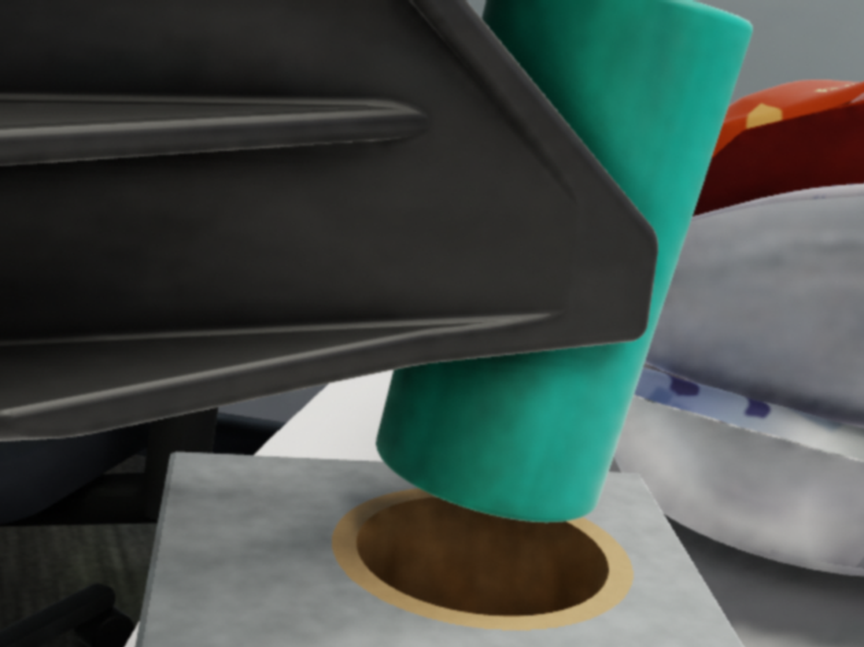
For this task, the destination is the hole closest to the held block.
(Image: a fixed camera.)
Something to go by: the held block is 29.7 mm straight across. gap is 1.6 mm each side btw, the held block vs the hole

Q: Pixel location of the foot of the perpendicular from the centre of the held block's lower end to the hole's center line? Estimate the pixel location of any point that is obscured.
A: (491, 486)
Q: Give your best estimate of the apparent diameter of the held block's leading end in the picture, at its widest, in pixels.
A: 230
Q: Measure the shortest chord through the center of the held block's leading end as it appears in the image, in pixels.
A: 75
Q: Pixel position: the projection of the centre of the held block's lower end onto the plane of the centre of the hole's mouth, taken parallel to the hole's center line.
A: (477, 538)
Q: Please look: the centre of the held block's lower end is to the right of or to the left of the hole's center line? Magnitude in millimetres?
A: 0.9 mm left
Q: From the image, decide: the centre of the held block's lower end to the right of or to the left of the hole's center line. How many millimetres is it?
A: 0.9 mm left
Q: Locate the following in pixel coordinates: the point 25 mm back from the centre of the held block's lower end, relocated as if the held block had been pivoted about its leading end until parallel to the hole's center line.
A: (510, 285)
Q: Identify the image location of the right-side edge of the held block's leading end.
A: (596, 504)
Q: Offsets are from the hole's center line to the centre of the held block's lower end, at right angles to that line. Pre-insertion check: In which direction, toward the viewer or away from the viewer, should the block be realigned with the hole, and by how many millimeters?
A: Toward the viewer, 3.5 mm
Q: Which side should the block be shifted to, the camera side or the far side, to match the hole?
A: The camera side, 3.5 mm.
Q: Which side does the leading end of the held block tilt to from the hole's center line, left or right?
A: Left
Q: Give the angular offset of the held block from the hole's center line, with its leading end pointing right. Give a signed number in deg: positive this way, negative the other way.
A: -8
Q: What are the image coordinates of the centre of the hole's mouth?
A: (482, 551)
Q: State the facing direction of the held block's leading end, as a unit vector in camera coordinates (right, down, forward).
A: [-0.25, 0.89, 0.37]
